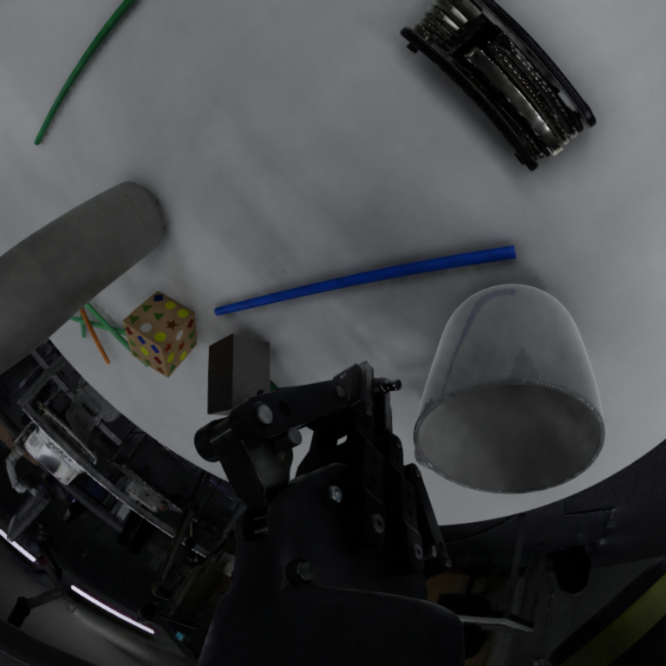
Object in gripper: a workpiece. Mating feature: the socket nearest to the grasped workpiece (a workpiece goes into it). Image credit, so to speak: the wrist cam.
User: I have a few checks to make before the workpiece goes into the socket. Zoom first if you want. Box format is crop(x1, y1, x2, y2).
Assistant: crop(220, 350, 320, 450)
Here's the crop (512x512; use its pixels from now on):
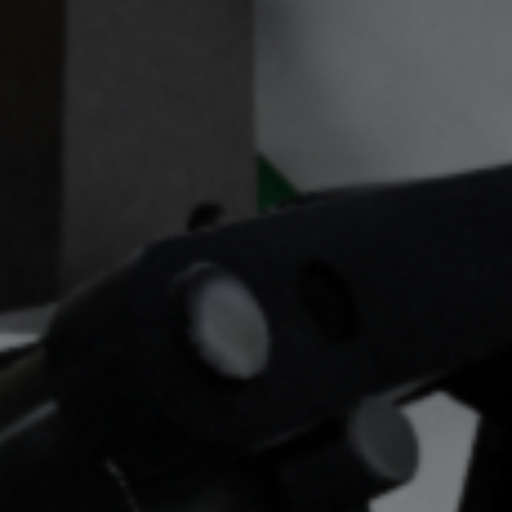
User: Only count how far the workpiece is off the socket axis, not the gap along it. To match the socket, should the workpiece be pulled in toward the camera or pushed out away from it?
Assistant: Pushed out
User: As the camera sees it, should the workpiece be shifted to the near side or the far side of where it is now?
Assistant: the far side
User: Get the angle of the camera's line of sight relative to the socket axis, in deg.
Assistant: 37
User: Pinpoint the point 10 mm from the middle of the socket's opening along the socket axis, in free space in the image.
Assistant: (247, 223)
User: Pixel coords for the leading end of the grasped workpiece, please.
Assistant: (268, 217)
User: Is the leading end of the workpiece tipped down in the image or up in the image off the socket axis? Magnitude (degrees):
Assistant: Can't tell exactly from this view: probably between 34 deg up and 1 deg up. A closer look or another angle would help.
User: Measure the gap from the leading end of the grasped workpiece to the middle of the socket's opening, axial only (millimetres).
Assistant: 18.3
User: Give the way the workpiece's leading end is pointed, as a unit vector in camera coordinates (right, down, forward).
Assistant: [-0.59, 0.17, 0.79]
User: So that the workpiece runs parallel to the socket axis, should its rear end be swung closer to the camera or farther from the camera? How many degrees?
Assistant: Can't tell exactly from this view: probably between 16 deg closer and 18 deg farther. A closer look or another angle would help.
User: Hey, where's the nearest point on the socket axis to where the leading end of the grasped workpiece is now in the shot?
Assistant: (278, 216)
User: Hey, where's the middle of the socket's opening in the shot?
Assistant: (211, 232)
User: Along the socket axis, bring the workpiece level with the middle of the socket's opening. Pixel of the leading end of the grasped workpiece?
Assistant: (201, 233)
